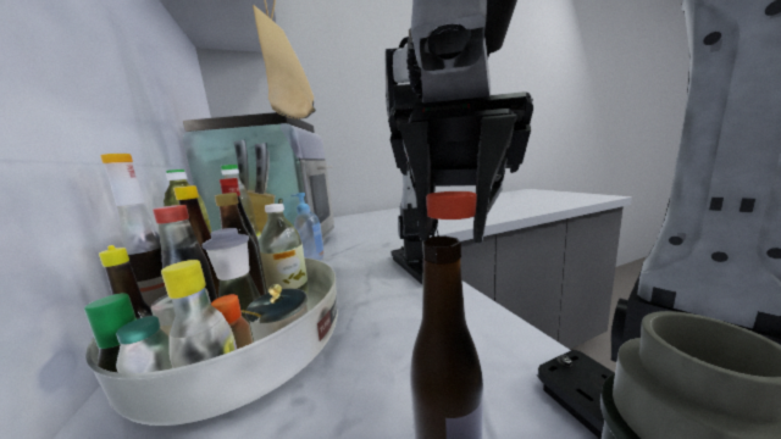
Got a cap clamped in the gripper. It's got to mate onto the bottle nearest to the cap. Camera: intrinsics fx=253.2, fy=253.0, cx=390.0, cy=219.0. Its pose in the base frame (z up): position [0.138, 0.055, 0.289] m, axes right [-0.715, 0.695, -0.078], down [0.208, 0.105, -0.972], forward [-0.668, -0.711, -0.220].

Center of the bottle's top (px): [440, 241]
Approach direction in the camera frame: [0.08, 0.97, 0.22]
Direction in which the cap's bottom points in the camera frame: [0.06, 0.98, 0.19]
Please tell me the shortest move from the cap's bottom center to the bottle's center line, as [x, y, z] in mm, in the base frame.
[3.5, -5.8, 0.0]
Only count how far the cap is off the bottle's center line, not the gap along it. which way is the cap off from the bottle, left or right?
right
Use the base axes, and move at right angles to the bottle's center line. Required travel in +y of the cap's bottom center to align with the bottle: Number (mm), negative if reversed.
-5.8
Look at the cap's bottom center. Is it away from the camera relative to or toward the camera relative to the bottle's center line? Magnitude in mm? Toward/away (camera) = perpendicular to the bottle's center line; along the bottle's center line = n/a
Hard to tell from this view: somewhere between 10.0 mm toward and 2.0 mm away. I'd look again from closer, or from another side.
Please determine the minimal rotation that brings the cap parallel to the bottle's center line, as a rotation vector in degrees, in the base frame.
[0, 2, 0]
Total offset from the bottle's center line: 6.8 mm
